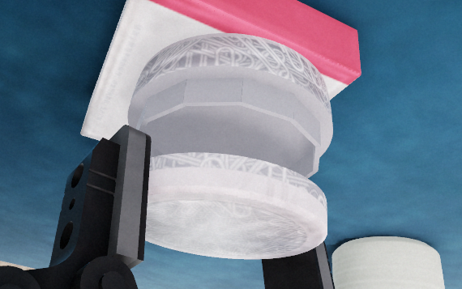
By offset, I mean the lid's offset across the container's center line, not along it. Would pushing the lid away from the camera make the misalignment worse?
Yes
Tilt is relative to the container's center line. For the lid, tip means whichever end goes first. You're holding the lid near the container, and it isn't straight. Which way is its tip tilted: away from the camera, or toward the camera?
toward
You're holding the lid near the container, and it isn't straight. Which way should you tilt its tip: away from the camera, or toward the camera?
away
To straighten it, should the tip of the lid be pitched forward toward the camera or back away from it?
The tip should be pitched back away from the camera.
